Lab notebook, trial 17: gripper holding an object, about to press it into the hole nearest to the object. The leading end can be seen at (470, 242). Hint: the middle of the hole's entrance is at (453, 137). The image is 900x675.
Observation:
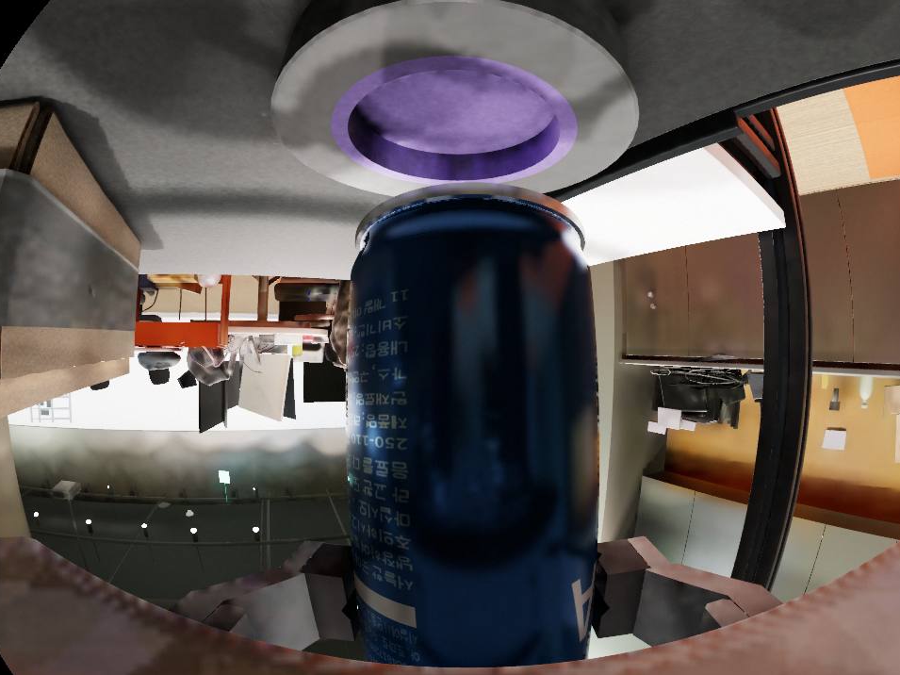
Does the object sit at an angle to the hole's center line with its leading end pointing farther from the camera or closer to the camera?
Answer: farther

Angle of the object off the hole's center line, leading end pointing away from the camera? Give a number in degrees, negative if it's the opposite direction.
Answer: 8

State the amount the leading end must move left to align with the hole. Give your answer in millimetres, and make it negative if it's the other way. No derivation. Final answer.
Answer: 4.9

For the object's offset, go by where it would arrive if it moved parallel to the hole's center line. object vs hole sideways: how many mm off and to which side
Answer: 4.9 mm, right

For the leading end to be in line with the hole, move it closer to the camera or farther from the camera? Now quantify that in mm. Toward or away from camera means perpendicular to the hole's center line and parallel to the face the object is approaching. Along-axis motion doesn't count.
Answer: 7.8 mm farther

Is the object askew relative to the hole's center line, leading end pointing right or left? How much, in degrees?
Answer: 1° left
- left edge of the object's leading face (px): (358, 245)
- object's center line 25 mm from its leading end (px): (471, 350)
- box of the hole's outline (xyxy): [347, 69, 560, 180]
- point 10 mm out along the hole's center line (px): (452, 168)
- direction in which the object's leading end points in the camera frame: [-0.01, -0.99, 0.12]
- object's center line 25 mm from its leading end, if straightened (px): (468, 351)
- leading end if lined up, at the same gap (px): (449, 251)
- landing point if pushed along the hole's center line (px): (472, 122)
